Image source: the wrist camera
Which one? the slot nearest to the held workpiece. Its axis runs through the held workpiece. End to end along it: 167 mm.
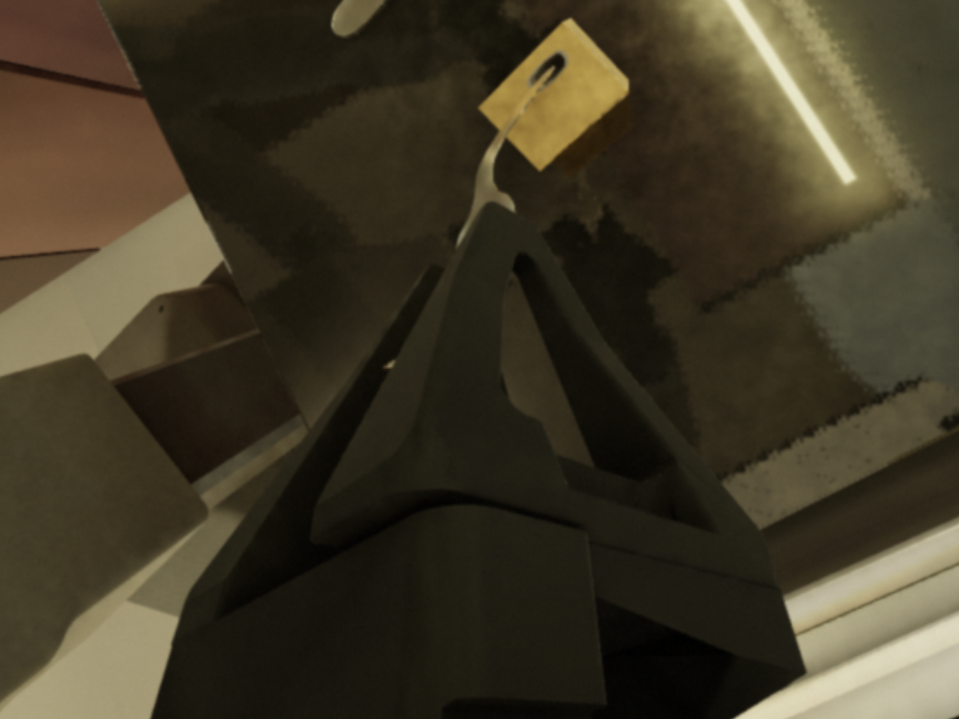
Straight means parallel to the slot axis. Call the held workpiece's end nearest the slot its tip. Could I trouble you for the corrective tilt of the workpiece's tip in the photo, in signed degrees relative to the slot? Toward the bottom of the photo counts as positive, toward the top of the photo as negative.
+9°

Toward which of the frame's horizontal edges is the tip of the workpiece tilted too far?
Toward the top edge

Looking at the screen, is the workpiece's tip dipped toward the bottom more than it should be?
No

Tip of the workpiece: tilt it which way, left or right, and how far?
2° to the left

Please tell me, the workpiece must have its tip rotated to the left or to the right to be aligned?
To the left.

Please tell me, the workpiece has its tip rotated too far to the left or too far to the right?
Too far to the right.
